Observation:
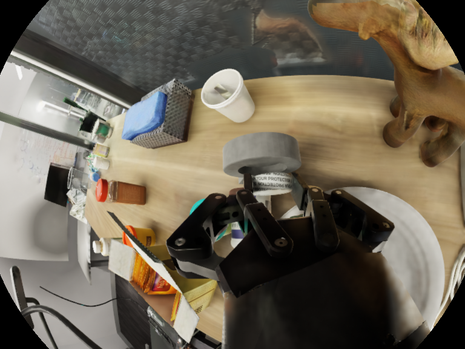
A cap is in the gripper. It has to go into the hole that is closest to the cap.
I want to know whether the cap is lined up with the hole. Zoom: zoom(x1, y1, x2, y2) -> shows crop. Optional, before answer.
zoom(230, 130, 340, 240)
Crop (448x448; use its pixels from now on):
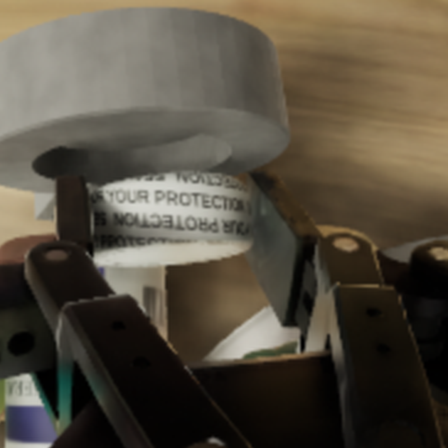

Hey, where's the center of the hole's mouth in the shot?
[131, 161]

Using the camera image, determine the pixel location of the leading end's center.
[166, 191]

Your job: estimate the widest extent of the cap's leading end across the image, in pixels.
161 px

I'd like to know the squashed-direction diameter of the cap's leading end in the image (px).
37 px

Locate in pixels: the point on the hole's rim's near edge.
[126, 132]

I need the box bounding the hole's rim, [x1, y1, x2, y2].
[32, 131, 231, 184]

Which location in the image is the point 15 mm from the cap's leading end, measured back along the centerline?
[170, 254]

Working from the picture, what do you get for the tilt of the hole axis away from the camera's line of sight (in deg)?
76°

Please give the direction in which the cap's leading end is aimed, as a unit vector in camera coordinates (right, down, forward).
[-0.03, -0.97, 0.25]

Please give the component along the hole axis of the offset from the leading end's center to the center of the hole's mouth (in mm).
5.4 mm

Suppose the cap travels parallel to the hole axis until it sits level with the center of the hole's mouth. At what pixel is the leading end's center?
[164, 170]

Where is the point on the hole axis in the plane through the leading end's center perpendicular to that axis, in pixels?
[133, 184]

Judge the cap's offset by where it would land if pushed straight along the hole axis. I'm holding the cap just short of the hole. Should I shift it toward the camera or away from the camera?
I should shift it toward the camera.

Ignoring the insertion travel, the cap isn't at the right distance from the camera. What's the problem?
It's too far from the camera.

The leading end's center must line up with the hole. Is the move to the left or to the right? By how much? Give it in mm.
Left, 7.4 mm

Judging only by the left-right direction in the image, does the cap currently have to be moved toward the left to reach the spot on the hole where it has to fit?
Yes

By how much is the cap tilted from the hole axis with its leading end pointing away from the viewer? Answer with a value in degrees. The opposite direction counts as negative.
1
